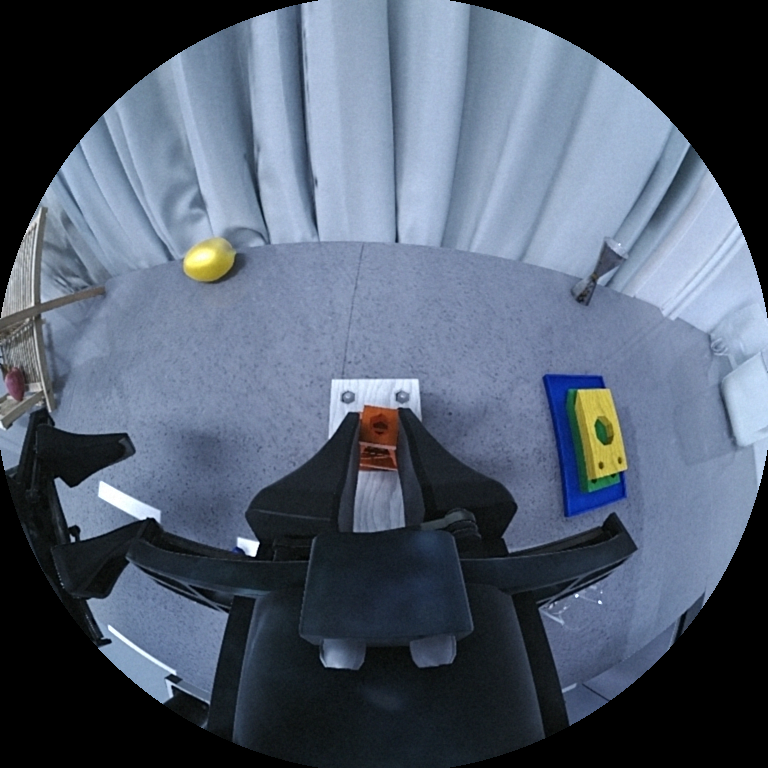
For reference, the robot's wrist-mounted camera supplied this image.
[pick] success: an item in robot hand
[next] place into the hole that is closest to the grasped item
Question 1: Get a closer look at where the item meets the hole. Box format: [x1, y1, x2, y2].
[310, 400, 420, 510]
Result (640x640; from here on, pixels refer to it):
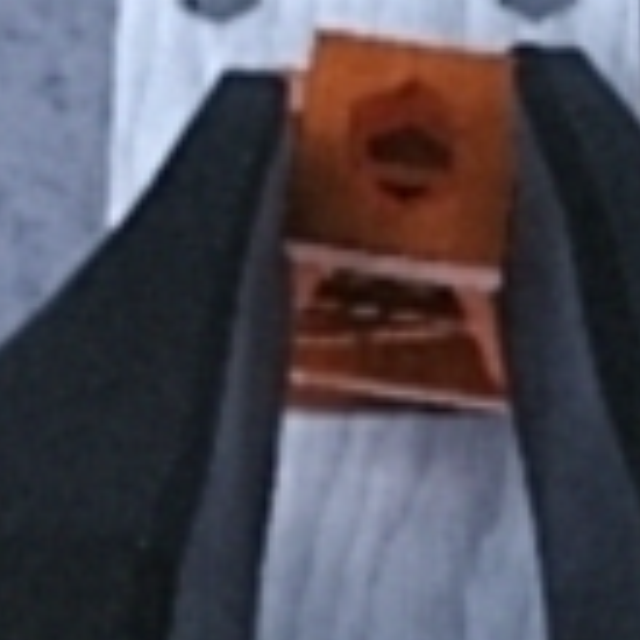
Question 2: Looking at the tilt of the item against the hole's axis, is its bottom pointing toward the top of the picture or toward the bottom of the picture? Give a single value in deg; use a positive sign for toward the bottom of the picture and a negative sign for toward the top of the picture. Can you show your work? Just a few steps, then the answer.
Bottom at [402, 248]
30 mm back along its center line: [405, 179]
If it were straight, that would be at [405, 172]
The difference has a component of 7.5 px toward the bottom of the picture
At about 11.73 px/mm, that's 7.5 / 11.73 = 0.6 mm
Its top leans asin(0.6 / 30) = 1° that way, so its bottom points toward the top of the picture
Final answer: -1
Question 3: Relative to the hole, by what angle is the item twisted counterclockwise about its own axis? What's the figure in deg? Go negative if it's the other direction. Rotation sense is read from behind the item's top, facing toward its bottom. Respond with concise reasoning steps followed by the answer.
Across its bottom, its midline runs from [255, 225] to [549, 268]
Matched to the hole, that would run from [253, 248] to [550, 246]
So it's rolled about 9° clockwise
Final answer: -9
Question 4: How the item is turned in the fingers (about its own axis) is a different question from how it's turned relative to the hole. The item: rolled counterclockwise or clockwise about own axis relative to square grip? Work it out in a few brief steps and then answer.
Across its bottom, its midline runs from [255, 225] to [549, 268]
Square in the fingers, that would run from [253, 248] to [550, 245]
So it's rolled about 9° clockwise
Final answer: clockwise
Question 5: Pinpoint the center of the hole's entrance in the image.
[381, 254]
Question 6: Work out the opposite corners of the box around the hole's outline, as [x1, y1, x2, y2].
[221, 103, 545, 410]
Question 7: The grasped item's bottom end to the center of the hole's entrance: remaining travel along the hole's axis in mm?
Hard to tell from nearly end-on: roughly 0 to 4 mm. A look from the side would help.
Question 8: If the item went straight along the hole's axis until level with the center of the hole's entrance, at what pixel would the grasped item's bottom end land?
[402, 250]
